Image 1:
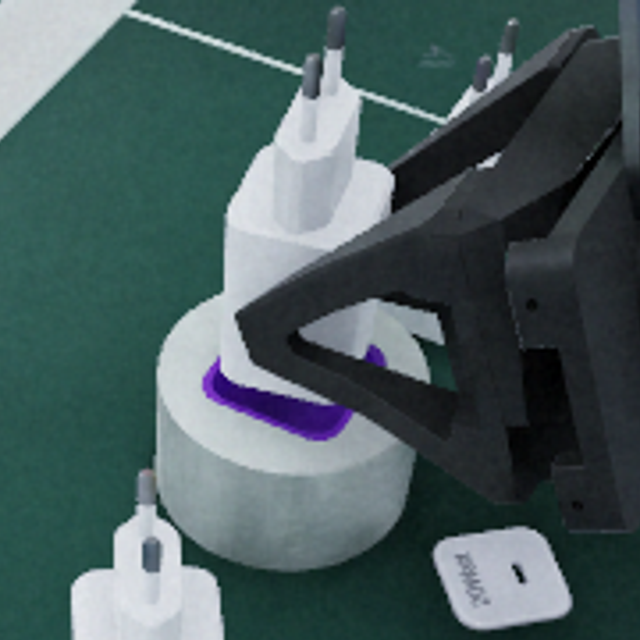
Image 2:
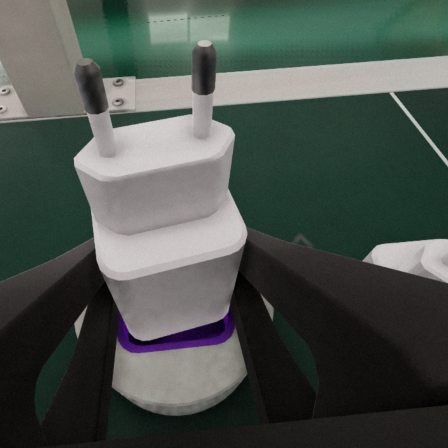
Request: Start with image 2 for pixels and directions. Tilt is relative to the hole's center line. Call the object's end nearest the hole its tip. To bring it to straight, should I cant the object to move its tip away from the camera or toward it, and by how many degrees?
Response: Tip away from the camera, 2°

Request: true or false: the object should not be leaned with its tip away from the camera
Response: false

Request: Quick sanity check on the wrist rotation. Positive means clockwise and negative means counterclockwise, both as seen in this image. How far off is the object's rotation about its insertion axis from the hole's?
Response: -9°

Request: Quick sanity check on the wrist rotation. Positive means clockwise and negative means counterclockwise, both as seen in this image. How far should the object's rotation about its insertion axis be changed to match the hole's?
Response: 9°

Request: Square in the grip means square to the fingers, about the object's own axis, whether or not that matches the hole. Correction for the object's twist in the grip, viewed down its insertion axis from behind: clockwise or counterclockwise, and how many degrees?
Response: Clockwise 10°
